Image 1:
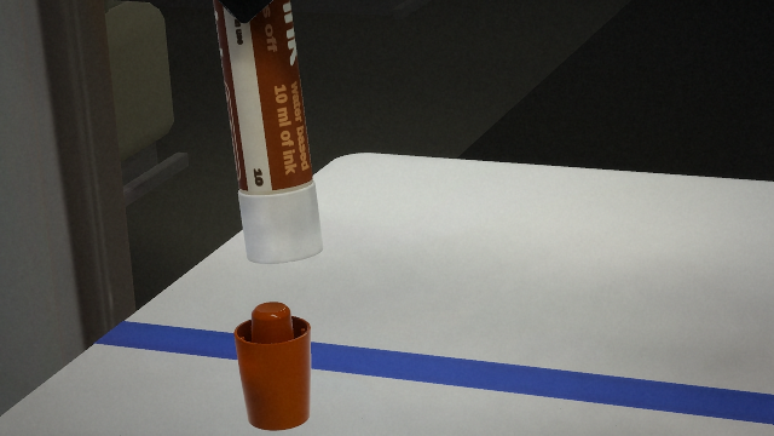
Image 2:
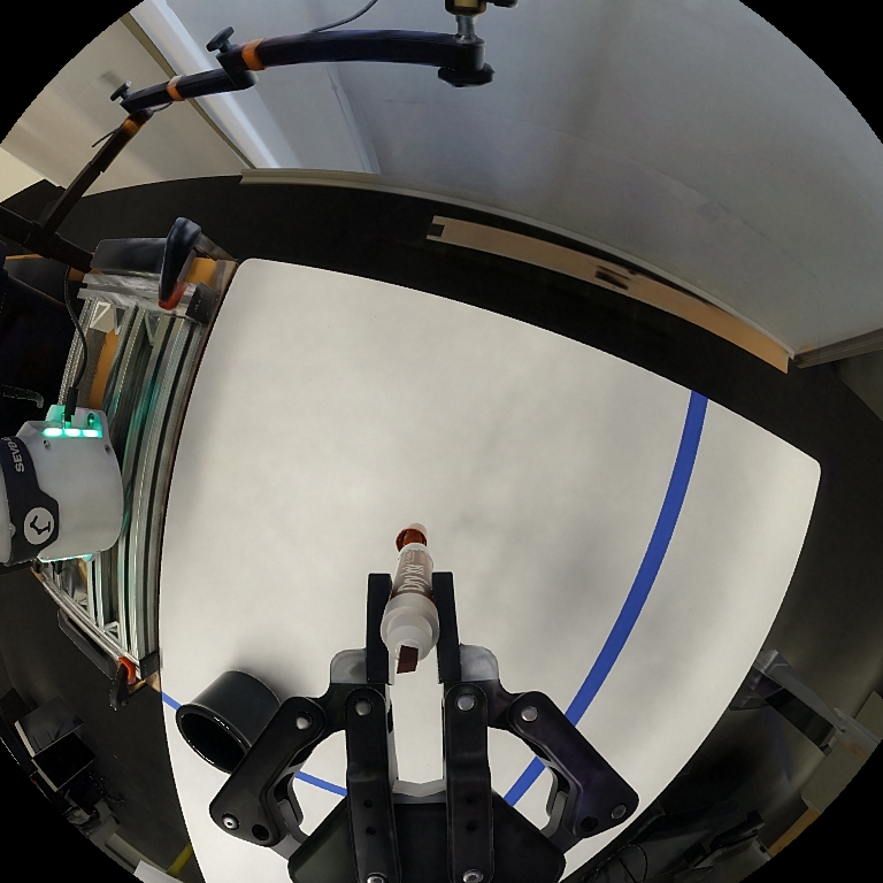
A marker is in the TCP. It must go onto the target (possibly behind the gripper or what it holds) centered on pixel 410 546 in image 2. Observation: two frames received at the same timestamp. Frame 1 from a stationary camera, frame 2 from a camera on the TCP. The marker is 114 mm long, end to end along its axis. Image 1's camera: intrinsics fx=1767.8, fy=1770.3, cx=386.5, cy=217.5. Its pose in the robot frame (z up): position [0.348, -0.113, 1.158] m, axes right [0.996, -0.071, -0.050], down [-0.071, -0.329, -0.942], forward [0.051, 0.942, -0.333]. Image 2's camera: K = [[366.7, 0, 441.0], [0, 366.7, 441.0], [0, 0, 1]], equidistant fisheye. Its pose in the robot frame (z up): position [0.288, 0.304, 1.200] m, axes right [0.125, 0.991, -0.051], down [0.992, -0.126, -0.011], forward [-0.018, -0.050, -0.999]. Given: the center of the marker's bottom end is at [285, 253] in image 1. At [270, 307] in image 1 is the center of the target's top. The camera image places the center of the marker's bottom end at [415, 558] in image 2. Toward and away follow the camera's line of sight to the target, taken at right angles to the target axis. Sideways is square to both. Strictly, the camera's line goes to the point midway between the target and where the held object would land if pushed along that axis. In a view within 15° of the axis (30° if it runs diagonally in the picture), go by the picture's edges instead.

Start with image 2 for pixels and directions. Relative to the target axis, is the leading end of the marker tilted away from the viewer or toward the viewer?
away
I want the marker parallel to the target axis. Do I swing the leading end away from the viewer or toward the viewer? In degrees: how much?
toward, 6°
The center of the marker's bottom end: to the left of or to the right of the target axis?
right
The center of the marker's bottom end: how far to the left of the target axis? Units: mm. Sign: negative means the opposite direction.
-5.6
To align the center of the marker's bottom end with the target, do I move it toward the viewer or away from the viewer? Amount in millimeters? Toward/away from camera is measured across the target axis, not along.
toward, 1.7 mm
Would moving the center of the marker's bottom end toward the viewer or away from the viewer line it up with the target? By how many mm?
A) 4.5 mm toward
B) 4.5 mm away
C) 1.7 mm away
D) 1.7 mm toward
D
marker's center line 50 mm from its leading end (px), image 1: [257, 41]
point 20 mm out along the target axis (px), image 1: [264, 226]
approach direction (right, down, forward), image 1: [0.05, 0.94, 0.33]
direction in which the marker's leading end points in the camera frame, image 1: [0.12, 0.97, 0.23]
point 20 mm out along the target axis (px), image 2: [404, 556]
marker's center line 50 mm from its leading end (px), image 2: [413, 587]
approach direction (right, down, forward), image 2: [0.05, 0.01, 1.00]
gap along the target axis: 11.5 mm
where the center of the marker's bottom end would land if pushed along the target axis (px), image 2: [418, 552]
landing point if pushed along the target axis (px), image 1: [288, 299]
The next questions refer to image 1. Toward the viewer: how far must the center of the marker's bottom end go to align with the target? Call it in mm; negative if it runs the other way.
3.9
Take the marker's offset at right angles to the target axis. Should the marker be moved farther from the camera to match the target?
No
